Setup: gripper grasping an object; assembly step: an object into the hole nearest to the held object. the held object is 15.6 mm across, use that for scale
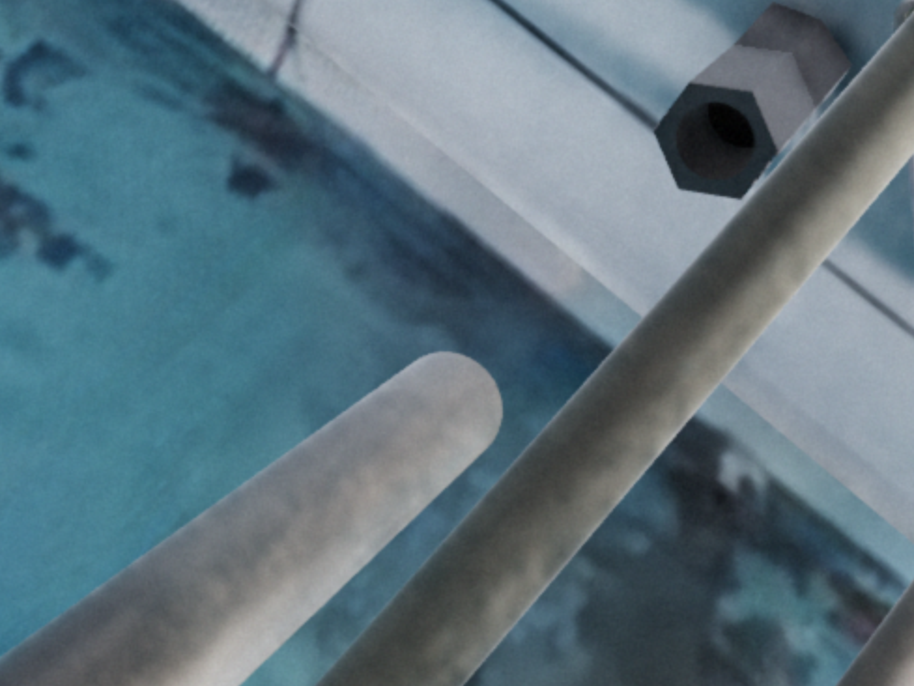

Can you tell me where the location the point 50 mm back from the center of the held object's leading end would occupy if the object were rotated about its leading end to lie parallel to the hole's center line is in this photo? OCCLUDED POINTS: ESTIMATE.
[303, 551]

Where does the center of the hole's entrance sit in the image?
[715, 141]

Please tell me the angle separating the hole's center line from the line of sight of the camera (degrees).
18°

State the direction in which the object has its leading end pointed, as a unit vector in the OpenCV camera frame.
[0.22, -0.13, 0.97]

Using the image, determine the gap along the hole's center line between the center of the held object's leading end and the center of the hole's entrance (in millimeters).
168.5 mm

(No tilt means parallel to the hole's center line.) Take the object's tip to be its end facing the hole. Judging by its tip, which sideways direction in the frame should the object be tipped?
Right

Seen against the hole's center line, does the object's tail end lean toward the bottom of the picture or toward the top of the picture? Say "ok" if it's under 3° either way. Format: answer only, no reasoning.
Up

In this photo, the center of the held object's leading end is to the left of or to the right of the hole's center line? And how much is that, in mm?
Left, 0.2 mm

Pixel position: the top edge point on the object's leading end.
[449, 351]

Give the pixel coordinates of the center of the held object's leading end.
[448, 406]

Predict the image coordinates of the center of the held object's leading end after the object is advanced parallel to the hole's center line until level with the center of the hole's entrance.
[713, 140]
